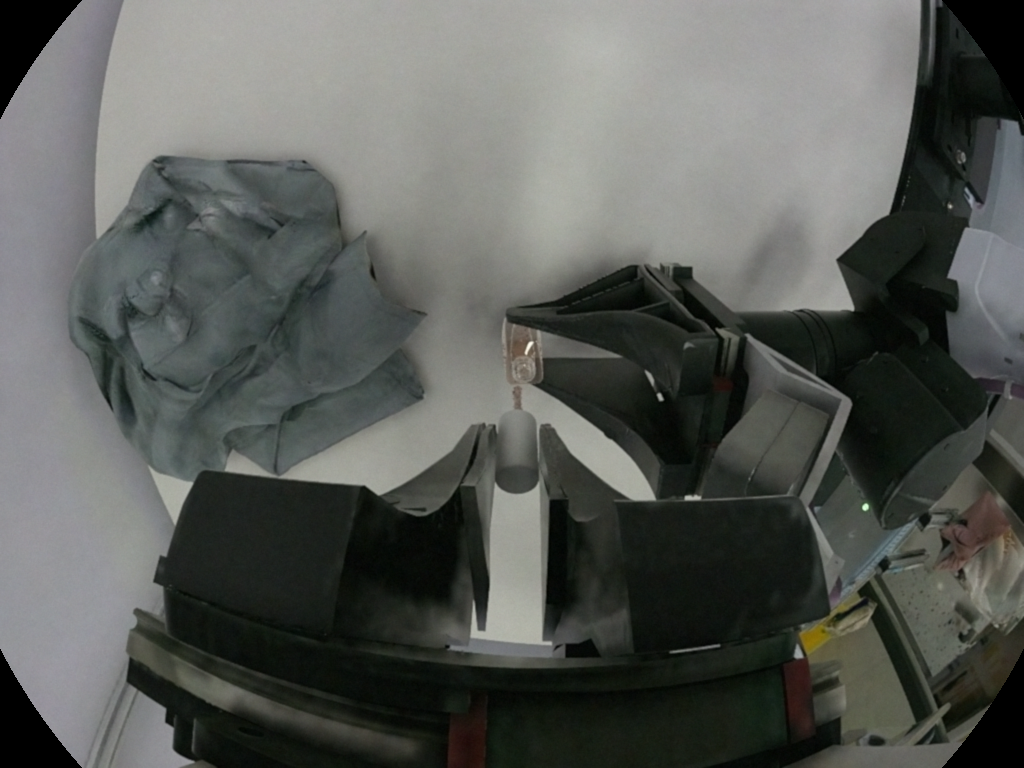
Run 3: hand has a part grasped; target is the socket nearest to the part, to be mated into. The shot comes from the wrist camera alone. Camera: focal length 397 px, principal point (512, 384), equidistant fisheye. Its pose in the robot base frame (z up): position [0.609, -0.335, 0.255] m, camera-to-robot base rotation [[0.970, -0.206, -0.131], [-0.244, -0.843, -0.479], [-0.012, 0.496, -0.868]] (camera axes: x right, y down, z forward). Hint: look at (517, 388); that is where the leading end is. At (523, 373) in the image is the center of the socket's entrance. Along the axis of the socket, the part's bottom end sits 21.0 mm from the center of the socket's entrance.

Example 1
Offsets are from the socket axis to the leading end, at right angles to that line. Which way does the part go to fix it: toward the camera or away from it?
Away from the camera, 4 mm.
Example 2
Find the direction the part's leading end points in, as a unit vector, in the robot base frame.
[0.02, 0.06, -1.00]
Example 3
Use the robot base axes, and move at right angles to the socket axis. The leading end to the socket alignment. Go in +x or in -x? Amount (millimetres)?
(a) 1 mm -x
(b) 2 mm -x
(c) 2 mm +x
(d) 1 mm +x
c
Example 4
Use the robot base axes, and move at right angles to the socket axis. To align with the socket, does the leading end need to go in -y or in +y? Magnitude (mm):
-y, 5 mm
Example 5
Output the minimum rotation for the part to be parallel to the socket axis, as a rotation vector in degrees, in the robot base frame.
[-3, 1, 0]
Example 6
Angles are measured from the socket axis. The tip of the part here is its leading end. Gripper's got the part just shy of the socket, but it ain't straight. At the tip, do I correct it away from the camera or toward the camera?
Away
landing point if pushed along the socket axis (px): (517, 366)
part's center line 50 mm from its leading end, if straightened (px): (517, 465)
